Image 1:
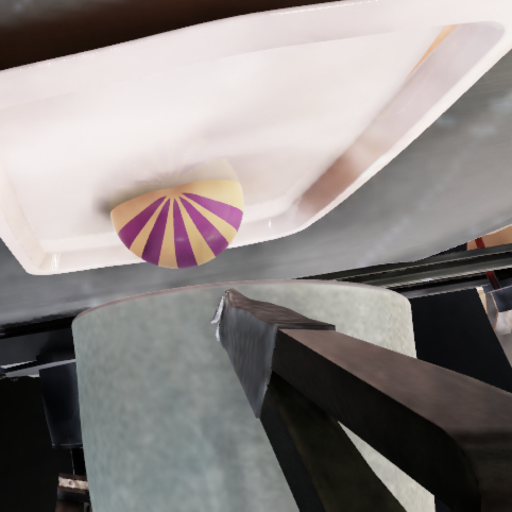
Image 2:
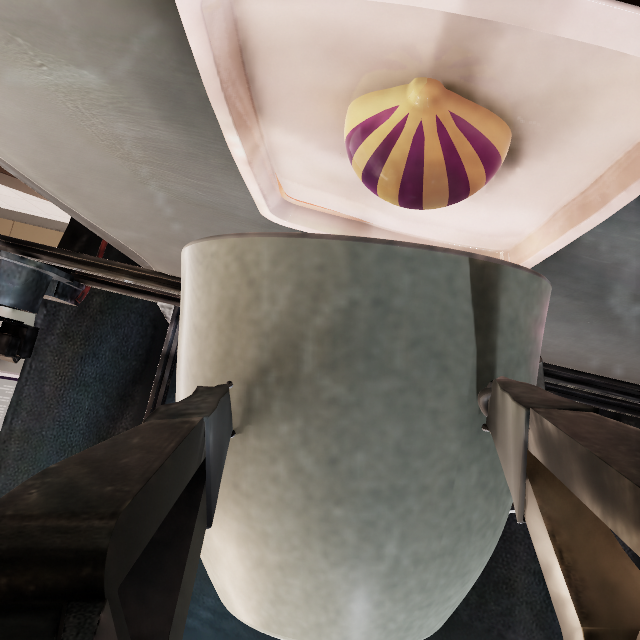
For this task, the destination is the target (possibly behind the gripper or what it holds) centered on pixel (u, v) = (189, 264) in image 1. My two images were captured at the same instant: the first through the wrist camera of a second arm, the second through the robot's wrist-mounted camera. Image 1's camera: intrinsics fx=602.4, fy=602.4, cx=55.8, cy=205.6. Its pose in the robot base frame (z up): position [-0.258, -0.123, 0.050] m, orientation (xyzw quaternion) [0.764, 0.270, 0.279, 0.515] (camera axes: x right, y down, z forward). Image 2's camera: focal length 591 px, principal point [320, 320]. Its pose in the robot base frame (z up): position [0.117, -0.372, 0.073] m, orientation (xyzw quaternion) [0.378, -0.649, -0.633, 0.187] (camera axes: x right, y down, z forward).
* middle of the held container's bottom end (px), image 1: [231, 317]
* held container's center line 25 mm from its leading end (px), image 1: [238, 383]
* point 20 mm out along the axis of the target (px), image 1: [200, 311]
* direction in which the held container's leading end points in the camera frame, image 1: [-0.01, -0.93, 0.37]
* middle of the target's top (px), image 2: [408, 202]
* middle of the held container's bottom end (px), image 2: [362, 272]
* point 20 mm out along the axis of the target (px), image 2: [395, 258]
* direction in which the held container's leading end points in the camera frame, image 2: [0.10, -0.99, 0.07]
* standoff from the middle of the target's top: 25 mm
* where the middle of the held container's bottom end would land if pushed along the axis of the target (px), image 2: [378, 205]
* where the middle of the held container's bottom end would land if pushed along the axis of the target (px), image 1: [216, 256]
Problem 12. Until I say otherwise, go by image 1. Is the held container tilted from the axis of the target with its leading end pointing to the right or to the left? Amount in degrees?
7 deg right
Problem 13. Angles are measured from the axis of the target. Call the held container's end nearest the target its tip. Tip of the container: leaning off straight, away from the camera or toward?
Away
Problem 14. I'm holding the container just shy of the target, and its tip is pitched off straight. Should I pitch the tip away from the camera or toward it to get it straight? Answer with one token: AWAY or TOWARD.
TOWARD
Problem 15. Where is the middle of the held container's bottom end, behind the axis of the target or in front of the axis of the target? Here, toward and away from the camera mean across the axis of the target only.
in front
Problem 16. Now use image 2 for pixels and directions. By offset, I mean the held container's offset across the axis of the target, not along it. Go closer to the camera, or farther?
Closer.
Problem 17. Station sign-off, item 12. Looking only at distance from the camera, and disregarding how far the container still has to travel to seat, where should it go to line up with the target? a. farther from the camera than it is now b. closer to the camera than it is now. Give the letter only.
b
